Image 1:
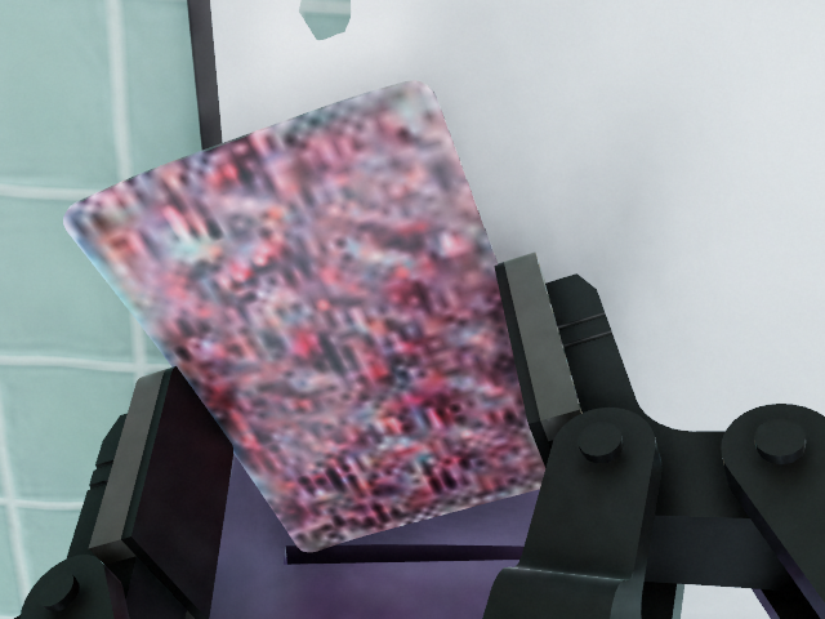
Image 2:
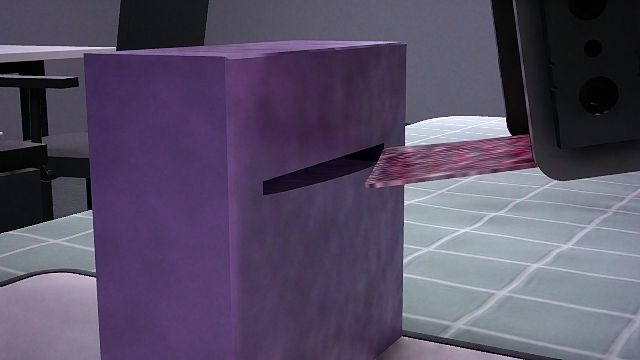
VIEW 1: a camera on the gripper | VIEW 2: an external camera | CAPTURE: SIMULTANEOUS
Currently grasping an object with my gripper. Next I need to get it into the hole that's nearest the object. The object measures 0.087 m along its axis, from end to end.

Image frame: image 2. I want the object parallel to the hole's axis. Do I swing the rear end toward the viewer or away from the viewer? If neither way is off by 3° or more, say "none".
Toward

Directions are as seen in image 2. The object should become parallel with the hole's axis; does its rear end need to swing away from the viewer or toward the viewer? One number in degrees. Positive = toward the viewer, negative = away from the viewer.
19

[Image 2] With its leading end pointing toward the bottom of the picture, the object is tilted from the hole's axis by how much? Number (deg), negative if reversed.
12

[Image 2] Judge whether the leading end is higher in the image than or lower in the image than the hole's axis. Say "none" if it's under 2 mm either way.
none

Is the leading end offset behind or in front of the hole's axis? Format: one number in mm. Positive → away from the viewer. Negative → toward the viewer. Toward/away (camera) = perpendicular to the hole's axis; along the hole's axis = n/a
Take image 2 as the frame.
-0.8

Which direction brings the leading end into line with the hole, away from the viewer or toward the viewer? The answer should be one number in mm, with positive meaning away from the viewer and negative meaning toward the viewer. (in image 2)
0.8
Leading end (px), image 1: (436, 515)
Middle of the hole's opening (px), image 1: (432, 552)
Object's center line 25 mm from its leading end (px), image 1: (391, 432)
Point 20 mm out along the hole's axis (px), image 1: (434, 475)
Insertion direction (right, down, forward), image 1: [0.00, 0.88, 0.48]
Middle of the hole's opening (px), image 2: (331, 170)
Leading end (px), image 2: (374, 167)
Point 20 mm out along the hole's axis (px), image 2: (411, 177)
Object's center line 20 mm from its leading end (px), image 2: (463, 156)
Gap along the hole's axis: 11.3 mm
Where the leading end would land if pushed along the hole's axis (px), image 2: (330, 163)
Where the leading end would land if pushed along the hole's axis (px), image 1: (435, 558)

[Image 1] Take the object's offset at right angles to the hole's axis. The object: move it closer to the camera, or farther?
Farther

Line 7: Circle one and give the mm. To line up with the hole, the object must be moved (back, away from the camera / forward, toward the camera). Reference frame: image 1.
Back, away from the camera, 1.6 mm

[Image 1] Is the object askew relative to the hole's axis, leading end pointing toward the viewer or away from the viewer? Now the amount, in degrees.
10° away
